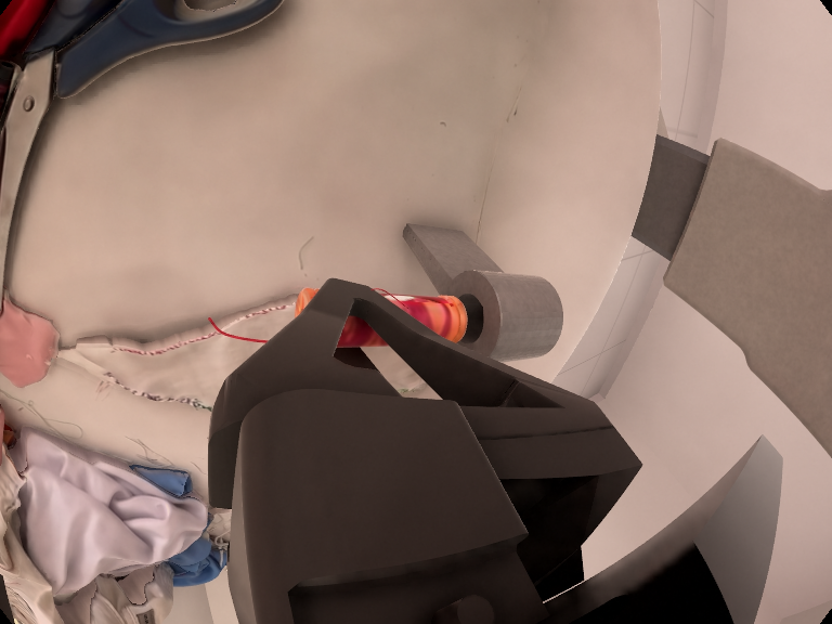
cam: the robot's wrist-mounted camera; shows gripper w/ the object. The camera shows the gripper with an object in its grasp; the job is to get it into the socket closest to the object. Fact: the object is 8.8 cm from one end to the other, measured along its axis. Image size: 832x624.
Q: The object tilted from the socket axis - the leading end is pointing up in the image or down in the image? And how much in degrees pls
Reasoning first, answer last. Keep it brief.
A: Leading end at (452, 320)
50 mm back along its center line: (330, 319)
If it were straight, that would be at (326, 323)
The difference has a component of 4.2 px up in the image
At about 3.13 px/mm, that's 4.2 / 3.13 = 1.3 mm
Its rear end leans asin(1.3 / 50) = 1° that way, so its leading end points down in the image
So: Down, 1°
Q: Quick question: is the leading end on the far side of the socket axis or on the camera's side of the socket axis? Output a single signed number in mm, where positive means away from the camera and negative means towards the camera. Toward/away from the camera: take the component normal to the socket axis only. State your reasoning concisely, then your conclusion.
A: Leading end at (452, 320), socket at (467, 318)
Gap along the axis ≈ 7.3 mm
Pushed straight in, it lands at (467, 319)
Its miss has a component of 0.6 px away from the camera
Scale that way ≈ 1.54 px/mm
Offset = 0.6 / 1.54 = 0.4 mm
So: 0.4
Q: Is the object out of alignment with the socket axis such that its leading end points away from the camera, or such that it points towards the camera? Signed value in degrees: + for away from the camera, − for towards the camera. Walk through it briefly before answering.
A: Leading end at (452, 320)
50 mm back along its center line: (330, 319)
If it were straight, that would be at (326, 323)
The difference has a component of 3.6 px towards the camera
At about 0.85 px/mm, that's 3.6 / 0.85 = 4.2 mm
Its rear end leans asin(4.2 / 50) = 5° that way, so its leading end points away from the camera
So: 5
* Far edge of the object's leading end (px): (437, 320)
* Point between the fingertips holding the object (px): (340, 314)
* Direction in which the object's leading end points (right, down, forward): [0.82, 0.02, 0.57]
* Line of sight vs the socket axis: 51°
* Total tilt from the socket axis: 5°
